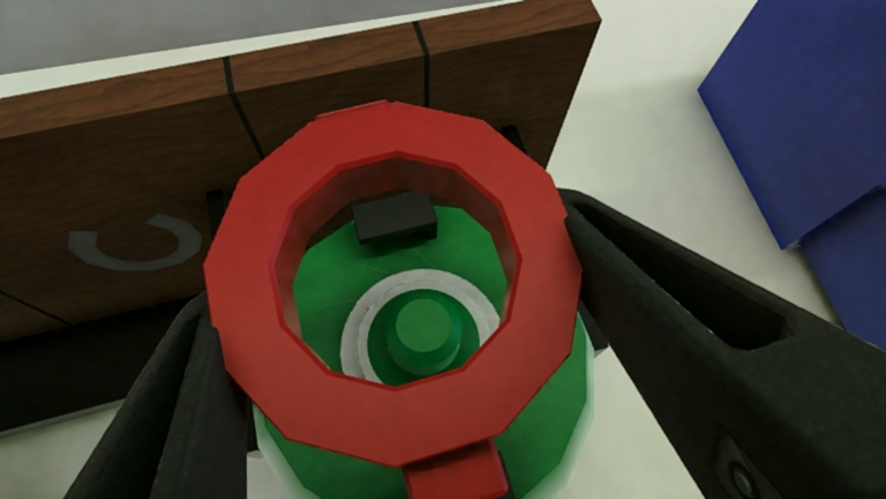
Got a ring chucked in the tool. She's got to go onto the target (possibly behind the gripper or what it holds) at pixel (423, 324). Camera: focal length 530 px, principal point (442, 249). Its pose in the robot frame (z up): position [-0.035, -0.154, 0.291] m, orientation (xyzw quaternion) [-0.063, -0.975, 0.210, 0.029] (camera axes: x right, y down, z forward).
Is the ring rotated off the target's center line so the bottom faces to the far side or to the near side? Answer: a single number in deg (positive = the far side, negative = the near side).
3.4

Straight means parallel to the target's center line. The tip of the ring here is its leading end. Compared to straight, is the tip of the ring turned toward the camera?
No

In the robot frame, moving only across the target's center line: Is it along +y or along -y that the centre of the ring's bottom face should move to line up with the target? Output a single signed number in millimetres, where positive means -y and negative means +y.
2

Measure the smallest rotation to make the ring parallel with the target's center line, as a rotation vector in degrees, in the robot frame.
[3, -1, 0]

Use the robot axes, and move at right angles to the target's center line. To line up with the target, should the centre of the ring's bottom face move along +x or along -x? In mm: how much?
-x, 5 mm

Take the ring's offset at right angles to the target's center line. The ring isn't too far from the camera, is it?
No, it isn't.

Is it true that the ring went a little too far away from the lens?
No

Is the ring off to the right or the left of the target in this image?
The left
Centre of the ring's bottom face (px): (400, 285)
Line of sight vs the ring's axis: 17.4°
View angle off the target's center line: 16.4°
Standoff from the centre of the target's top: 35 mm
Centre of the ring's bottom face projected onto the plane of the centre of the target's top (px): (406, 334)
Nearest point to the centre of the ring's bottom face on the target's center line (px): (423, 273)
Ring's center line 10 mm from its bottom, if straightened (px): (398, 265)
